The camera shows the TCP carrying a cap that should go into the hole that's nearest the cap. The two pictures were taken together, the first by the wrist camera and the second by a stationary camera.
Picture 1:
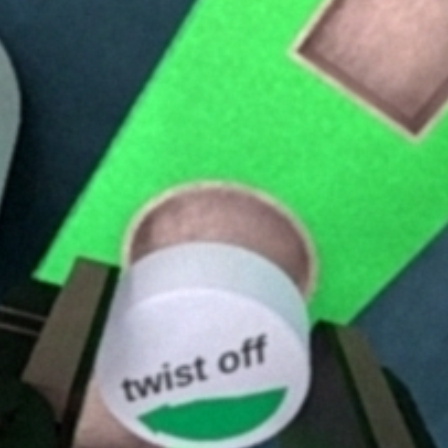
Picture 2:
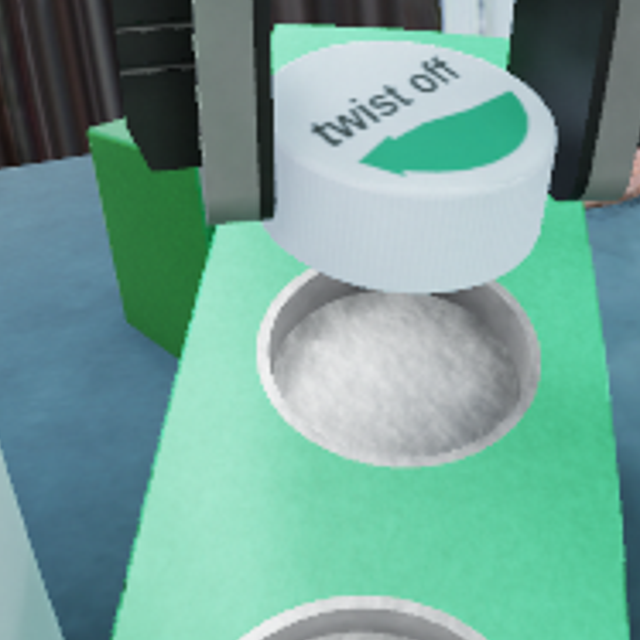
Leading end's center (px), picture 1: [206, 329]
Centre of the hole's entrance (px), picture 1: [218, 269]
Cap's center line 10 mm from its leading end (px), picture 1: [203, 369]
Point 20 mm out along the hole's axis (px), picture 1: [205, 336]
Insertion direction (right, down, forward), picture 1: [0.09, -0.58, 0.81]
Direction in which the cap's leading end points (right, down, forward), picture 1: [0.00, -0.55, 0.83]
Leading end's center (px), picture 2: [398, 196]
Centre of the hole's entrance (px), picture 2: [400, 346]
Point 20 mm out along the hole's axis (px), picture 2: [409, 233]
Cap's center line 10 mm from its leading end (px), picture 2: [407, 123]
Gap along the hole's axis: 22.6 mm
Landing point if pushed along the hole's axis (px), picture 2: [389, 326]
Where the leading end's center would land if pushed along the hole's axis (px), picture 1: [221, 253]
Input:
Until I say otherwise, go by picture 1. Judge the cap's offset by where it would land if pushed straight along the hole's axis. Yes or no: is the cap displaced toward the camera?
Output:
Yes
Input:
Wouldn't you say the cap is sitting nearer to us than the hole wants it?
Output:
Yes
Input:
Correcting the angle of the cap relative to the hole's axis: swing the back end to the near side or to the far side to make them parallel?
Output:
Far side
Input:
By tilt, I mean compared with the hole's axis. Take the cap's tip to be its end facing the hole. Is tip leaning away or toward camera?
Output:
away
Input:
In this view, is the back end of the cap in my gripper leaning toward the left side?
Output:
No
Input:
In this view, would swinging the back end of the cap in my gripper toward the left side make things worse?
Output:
No
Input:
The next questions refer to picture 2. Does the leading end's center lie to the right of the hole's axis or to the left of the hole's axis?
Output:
Left
